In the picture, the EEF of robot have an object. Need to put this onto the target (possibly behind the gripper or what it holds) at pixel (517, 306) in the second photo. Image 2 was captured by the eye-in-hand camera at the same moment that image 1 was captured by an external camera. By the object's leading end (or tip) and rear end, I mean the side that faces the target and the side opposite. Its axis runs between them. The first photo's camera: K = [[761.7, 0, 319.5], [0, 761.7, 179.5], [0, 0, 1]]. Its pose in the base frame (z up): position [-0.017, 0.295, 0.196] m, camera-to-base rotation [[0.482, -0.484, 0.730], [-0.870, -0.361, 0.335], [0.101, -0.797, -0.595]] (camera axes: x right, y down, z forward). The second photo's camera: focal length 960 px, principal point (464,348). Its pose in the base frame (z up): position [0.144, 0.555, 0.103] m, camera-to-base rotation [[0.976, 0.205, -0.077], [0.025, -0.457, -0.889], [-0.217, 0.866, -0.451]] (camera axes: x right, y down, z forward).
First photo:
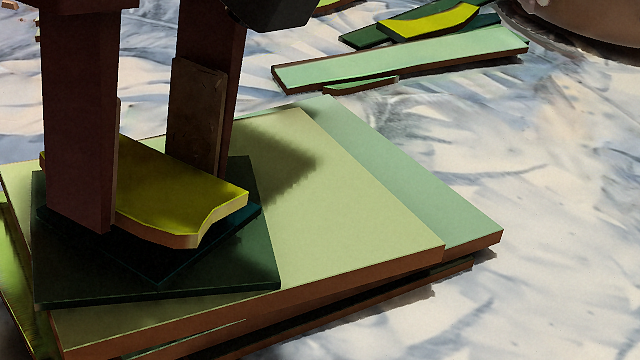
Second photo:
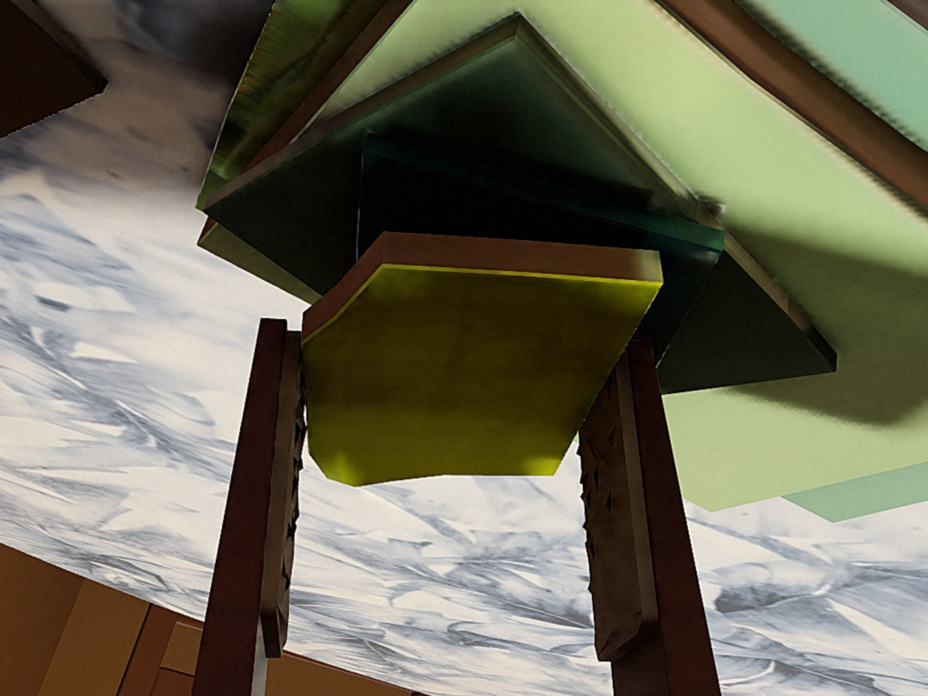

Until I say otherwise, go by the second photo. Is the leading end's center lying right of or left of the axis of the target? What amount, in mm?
7.6 mm left

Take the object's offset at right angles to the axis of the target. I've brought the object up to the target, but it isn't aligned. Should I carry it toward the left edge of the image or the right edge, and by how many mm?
The right edge, 7.6 mm

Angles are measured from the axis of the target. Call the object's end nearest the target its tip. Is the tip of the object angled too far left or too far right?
Too far left

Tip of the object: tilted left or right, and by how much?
Left by 13°

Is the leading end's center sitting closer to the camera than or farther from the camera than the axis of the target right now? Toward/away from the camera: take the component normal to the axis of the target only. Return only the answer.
farther

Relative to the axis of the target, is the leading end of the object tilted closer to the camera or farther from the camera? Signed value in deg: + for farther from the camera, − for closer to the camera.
+3

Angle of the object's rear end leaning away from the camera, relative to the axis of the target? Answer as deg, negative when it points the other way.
-3
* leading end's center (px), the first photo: (141,193)
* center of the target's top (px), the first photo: (151,207)
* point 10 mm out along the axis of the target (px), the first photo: (150,184)
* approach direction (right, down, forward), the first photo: [-0.10, 0.80, 0.60]
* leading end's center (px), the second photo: (449,374)
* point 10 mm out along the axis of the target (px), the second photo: (504,363)
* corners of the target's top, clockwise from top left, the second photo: (357,151), (749,253), (629,415), (350,344)
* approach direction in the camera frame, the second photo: [0.22, -0.87, 0.45]
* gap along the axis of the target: 12.3 mm
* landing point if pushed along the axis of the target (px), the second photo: (467,305)
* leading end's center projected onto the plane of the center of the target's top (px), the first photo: (143,222)

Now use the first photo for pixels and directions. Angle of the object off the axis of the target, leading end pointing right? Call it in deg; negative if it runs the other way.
-7
